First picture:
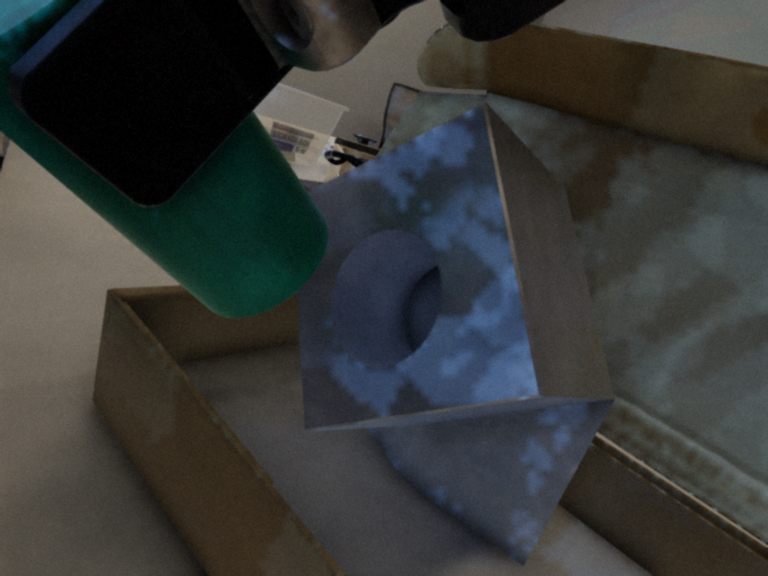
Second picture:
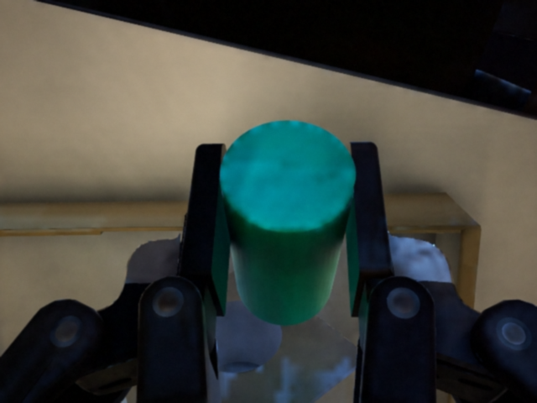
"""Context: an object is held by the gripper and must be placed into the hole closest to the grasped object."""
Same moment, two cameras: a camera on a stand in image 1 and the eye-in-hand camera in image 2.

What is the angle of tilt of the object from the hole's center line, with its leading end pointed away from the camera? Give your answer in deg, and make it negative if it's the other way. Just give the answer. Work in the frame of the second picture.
26
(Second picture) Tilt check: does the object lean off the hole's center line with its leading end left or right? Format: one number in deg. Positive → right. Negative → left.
1
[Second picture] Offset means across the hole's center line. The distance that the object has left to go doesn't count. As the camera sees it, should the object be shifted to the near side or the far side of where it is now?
the near side
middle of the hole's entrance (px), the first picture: (381, 297)
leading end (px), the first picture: (263, 257)
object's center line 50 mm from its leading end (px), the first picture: (83, 50)
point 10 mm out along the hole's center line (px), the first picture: (354, 289)
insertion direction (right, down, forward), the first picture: [0.59, 0.18, 0.79]
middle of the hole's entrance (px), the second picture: (235, 333)
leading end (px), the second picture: (284, 278)
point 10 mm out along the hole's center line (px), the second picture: (234, 312)
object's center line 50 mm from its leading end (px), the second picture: (287, 195)
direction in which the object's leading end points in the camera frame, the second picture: [0.01, 0.53, 0.85]
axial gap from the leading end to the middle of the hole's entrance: 23.1 mm
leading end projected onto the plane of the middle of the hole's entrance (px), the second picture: (283, 328)
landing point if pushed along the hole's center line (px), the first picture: (333, 277)
